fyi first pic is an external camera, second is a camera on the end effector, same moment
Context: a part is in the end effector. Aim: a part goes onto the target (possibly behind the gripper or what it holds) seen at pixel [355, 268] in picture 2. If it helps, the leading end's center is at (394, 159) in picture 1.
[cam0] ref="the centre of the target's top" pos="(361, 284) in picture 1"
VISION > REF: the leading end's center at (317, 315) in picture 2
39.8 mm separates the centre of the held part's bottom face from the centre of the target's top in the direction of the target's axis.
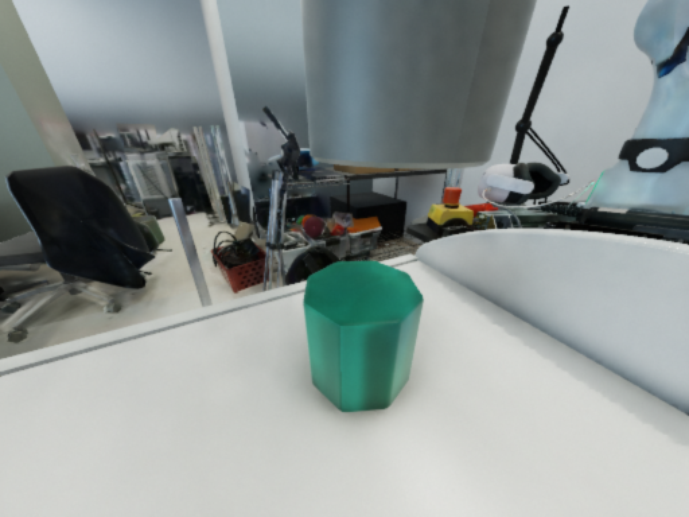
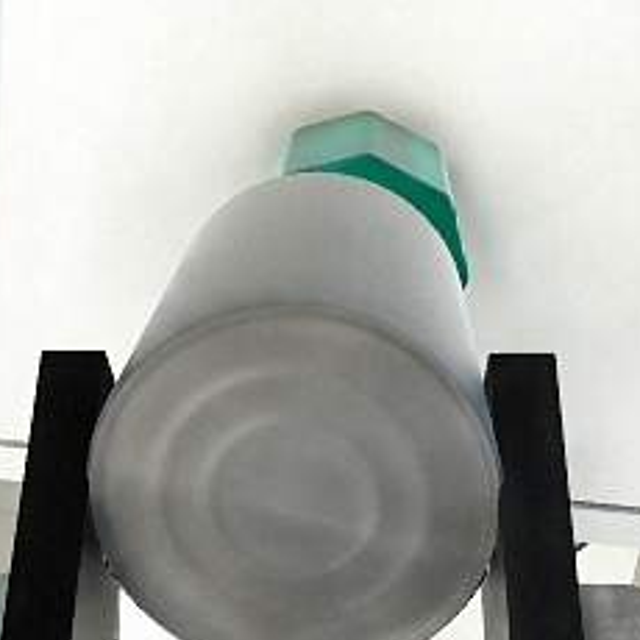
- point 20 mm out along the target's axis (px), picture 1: (362, 229)
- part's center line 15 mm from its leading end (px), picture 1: (401, 88)
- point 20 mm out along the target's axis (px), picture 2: (353, 306)
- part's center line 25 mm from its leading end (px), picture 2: (309, 376)
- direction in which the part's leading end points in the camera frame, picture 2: [0.07, -0.39, 0.92]
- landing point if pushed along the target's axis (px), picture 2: (326, 237)
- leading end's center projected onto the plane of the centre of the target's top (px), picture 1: (383, 287)
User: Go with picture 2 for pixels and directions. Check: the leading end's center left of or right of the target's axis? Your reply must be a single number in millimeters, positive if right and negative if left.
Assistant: -5.5
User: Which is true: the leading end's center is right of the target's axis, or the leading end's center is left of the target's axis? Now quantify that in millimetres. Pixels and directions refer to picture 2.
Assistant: left, 5.5 mm
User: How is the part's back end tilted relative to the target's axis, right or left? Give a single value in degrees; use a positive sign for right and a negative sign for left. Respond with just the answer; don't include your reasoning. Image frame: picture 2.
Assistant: 0
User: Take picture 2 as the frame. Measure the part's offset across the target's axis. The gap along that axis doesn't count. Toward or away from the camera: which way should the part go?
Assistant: Away from the camera
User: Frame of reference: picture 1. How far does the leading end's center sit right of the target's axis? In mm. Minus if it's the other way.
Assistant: 7.6
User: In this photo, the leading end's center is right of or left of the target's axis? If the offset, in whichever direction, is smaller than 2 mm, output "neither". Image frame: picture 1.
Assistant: right
